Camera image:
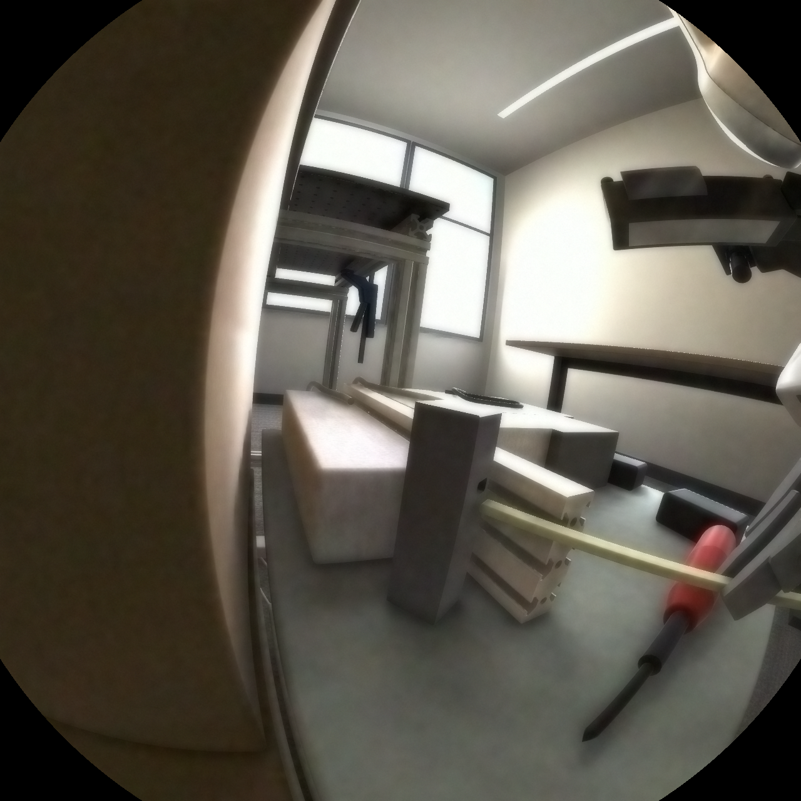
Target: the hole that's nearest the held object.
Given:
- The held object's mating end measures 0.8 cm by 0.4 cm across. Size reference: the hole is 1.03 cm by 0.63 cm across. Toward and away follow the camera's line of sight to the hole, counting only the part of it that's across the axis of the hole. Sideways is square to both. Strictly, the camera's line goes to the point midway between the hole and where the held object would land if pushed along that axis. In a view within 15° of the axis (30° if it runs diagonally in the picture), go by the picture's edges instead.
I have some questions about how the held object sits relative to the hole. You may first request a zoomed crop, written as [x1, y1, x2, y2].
[440, 450, 540, 550]
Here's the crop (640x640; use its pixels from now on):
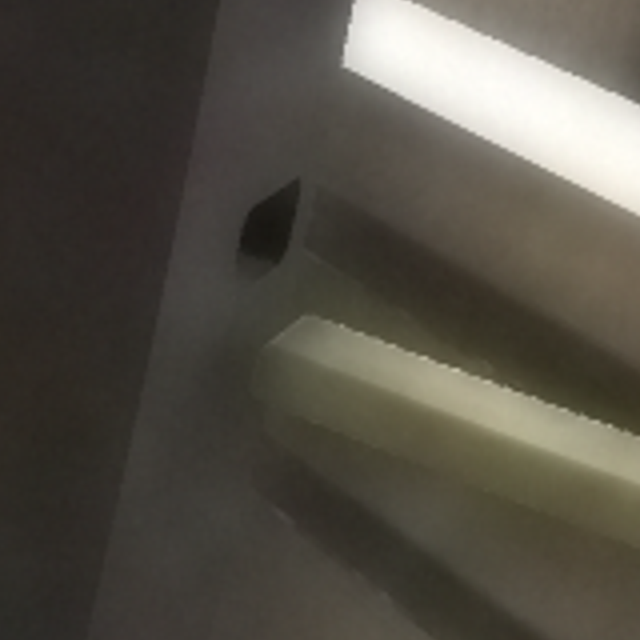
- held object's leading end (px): [274, 351]
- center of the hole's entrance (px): [266, 236]
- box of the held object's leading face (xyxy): [241, 306, 305, 398]
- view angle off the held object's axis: 74°
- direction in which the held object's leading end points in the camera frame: [-0.78, -0.23, 0.58]
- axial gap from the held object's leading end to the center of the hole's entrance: 3 mm
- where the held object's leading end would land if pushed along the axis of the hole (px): [236, 339]
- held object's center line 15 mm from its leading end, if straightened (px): [488, 421]
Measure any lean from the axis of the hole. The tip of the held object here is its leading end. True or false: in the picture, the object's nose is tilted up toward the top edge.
True
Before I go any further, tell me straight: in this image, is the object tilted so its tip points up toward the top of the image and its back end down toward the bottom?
Yes
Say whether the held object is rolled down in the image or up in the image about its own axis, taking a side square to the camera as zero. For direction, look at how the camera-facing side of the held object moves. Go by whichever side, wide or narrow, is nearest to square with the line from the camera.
down
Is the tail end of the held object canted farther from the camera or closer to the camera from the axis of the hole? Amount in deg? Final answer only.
0°
